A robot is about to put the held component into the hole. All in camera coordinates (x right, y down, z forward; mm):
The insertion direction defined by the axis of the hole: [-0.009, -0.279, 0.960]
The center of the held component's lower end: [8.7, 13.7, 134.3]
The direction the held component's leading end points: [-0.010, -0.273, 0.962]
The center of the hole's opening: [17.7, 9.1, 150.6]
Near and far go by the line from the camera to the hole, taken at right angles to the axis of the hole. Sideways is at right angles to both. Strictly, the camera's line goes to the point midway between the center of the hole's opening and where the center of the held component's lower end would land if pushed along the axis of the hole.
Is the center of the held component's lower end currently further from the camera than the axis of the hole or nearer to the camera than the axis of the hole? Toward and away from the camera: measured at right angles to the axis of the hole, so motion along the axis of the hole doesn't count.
nearer
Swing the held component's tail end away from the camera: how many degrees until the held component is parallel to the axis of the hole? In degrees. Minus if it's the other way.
0
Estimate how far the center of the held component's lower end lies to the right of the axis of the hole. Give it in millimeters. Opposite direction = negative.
-8.7
